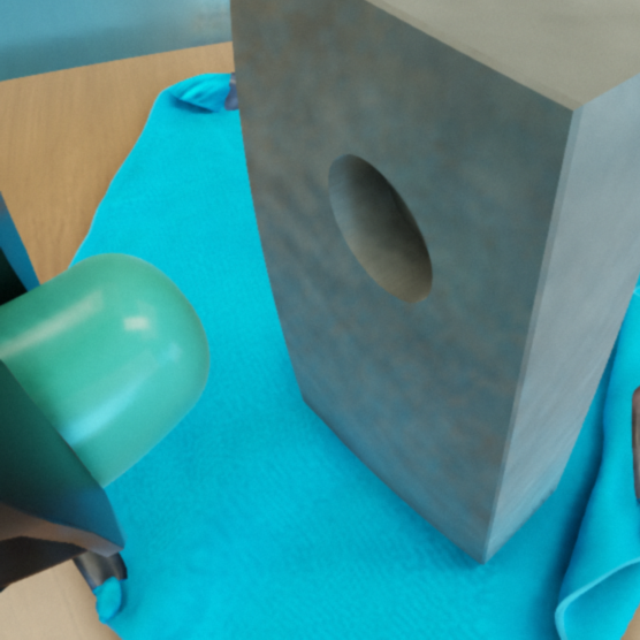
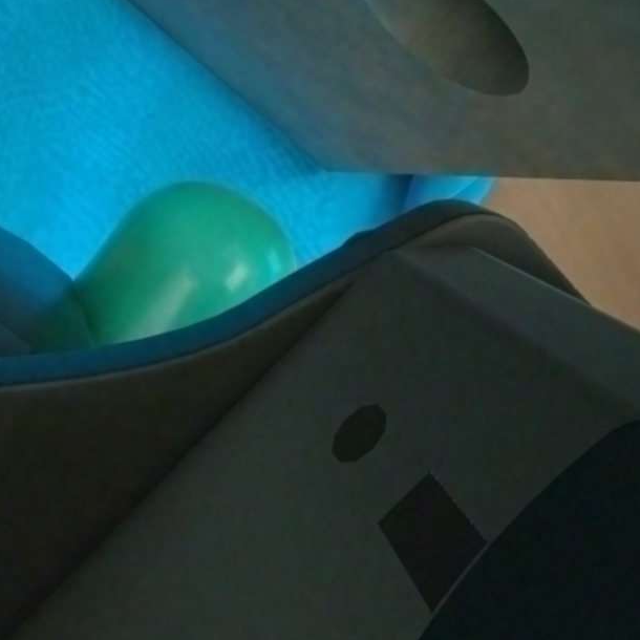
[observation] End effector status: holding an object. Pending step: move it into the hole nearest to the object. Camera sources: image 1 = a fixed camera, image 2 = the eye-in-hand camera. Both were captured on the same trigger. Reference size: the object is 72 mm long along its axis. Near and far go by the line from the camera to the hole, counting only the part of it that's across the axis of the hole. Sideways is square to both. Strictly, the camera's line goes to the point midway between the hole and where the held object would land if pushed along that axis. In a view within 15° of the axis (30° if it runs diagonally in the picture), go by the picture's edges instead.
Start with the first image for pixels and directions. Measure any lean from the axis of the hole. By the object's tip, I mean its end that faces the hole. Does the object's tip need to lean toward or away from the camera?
It needs to lean away from the camera.

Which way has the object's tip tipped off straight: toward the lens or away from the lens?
Toward the lens, by 9°.

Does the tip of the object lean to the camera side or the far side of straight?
It leans to the camera side, by 9°.

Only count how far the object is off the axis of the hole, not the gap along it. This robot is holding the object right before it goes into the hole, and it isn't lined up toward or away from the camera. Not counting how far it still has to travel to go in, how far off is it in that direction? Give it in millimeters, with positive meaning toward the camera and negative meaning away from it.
-2 mm

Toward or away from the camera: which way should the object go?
Toward the camera

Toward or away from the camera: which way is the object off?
Away from the camera

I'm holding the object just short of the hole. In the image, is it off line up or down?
up

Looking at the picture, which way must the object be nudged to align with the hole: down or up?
Down
